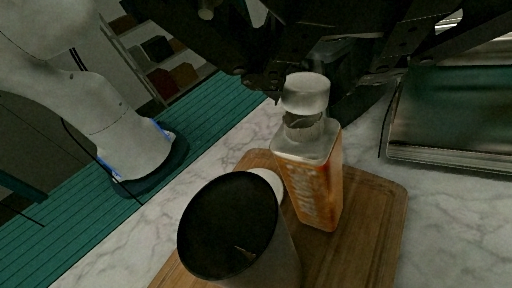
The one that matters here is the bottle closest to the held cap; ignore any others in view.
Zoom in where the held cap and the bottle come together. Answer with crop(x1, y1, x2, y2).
crop(240, 60, 340, 160)
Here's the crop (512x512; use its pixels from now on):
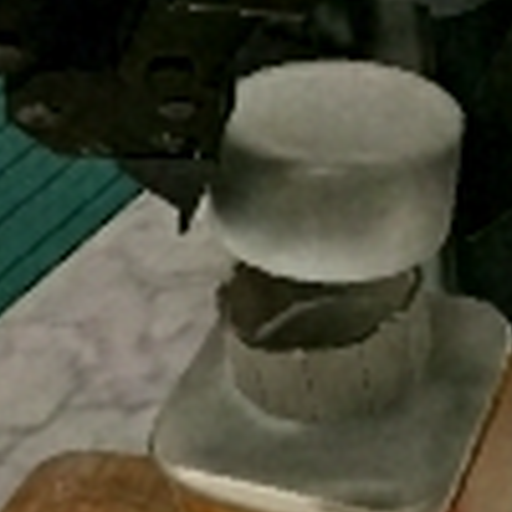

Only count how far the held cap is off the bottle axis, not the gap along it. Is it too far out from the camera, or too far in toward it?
Too far out from the camera, 6.9 mm.

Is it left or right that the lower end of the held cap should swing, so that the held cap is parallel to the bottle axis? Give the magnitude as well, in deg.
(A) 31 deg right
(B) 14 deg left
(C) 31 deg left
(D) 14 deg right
D

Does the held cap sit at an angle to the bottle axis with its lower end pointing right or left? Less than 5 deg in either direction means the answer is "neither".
Left

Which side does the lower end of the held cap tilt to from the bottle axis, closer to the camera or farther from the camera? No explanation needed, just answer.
Closer

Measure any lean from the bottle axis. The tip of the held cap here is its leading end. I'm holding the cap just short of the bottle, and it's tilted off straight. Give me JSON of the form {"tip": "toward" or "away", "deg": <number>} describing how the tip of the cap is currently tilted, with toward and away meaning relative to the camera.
{"tip": "toward", "deg": 3}

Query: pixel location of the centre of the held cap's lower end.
(325, 219)

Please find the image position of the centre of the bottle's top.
(315, 284)

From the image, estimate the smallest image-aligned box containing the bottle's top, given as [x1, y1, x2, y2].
[216, 222, 423, 355]

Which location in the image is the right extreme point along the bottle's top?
(422, 261)

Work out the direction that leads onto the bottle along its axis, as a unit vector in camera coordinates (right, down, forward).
[0.30, 0.68, 0.67]

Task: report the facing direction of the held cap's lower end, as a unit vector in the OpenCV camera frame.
[0.06, 0.74, 0.67]

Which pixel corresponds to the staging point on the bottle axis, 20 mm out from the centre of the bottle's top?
(296, 192)

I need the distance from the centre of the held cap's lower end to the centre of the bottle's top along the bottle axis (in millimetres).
8.6 mm

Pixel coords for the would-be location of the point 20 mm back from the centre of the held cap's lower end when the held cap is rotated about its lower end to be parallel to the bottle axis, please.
(307, 121)

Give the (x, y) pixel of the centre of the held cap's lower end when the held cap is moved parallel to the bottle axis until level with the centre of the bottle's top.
(332, 257)

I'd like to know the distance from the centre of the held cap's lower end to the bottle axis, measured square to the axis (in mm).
7.9 mm
